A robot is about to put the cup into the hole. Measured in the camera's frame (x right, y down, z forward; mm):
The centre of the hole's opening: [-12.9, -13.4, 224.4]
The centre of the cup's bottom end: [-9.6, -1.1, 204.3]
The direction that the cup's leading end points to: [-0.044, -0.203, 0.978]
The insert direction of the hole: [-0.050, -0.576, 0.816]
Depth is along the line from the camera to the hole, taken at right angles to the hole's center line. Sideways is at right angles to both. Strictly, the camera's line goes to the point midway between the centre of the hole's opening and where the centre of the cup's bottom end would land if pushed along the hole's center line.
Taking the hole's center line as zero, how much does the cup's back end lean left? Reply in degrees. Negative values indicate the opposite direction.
1
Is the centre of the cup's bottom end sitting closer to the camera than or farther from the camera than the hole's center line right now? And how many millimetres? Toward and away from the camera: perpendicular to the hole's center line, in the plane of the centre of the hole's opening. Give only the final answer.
closer, 1.6 mm
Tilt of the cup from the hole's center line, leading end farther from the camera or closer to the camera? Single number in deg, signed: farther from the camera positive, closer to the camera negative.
23
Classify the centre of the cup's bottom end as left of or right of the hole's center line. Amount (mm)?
right, 2.1 mm
